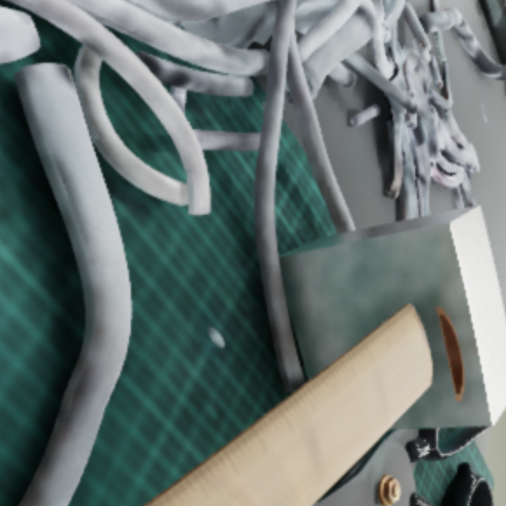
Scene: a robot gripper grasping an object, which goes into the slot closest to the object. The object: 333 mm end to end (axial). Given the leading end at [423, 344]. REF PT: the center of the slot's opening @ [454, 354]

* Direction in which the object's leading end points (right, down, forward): [0.68, -0.41, 0.60]
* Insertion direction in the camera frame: [0.66, -0.37, 0.65]
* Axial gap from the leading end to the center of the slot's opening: 18.5 mm
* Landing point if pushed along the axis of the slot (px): [443, 325]
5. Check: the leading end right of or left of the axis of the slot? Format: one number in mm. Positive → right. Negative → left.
-5.5
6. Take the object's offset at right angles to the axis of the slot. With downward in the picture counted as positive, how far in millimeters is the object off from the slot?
-8.6 mm
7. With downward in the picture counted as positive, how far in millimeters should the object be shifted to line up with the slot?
+8.6 mm
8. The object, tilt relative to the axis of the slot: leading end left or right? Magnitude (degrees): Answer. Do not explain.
Right, 2°
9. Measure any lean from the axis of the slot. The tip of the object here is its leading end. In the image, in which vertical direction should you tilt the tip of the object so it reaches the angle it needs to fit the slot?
Down
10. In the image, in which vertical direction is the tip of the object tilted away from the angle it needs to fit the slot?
Up
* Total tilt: 4°
